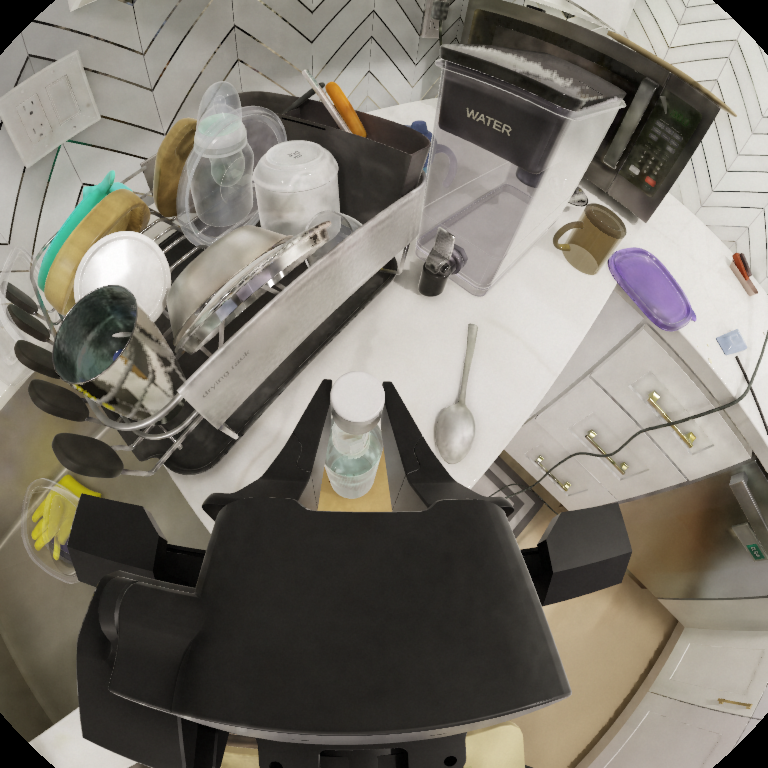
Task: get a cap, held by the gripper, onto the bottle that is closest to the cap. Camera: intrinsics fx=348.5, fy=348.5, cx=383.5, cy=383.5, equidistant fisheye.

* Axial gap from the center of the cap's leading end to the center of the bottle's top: 1.04 cm
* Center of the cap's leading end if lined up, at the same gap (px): (350,421)

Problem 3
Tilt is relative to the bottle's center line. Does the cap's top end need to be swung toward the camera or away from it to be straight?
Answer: The top end needs to be swung away from the camera.

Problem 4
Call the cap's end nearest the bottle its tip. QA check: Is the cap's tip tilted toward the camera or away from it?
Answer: The tip is tilted 4° away from the camera.
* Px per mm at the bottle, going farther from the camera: 2.0
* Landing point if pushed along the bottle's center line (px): (356,418)

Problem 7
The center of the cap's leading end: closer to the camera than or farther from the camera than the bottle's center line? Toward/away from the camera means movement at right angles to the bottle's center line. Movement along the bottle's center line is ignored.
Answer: Farther

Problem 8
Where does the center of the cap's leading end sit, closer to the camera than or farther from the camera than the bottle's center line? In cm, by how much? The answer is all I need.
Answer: 0.50 cm farther
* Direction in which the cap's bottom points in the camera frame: [-0.09, 0.37, 0.92]

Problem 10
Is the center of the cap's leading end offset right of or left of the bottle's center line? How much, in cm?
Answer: 0.30 cm right

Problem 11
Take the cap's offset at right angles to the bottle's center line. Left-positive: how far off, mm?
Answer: -3.0 mm
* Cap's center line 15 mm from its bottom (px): (357,400)
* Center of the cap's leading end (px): (356,410)
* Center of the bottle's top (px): (350,428)
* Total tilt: 4°
